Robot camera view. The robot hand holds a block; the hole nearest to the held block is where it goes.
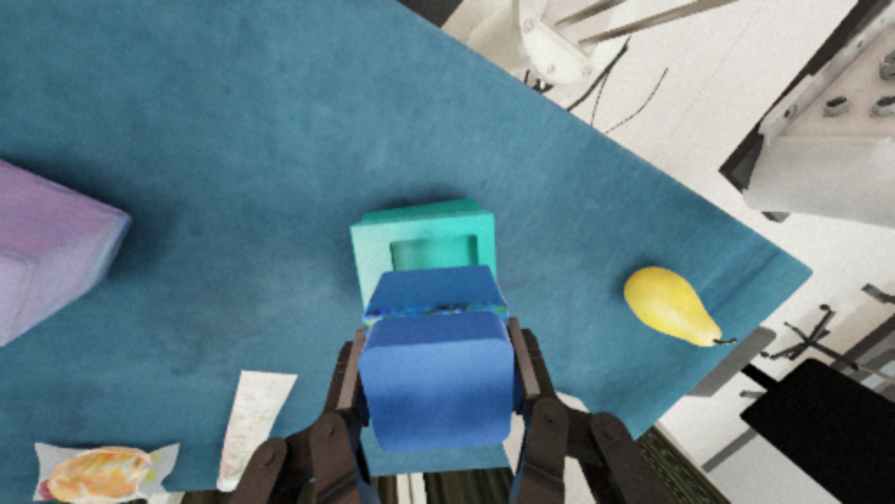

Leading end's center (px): x=439, y=314
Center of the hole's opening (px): x=437, y=279
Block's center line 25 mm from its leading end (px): x=439, y=341
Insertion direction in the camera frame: [-0.05, -0.23, 0.97]
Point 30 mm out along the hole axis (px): x=437, y=294
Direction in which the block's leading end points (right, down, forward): [-0.04, -0.37, 0.93]
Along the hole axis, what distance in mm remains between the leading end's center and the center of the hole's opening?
Can't tell exactly at this size: probably 35 to 56 mm. A closer look would help.
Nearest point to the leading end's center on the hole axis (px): x=437, y=300
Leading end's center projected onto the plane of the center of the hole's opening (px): x=438, y=290
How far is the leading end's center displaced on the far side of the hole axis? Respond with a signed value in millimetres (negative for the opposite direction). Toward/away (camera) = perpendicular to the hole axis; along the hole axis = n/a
9.4
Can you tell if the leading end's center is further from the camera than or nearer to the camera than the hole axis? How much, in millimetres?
9.4 mm further
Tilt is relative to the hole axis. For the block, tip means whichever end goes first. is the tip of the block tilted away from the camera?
no
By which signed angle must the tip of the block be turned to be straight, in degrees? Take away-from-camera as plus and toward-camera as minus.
+8°
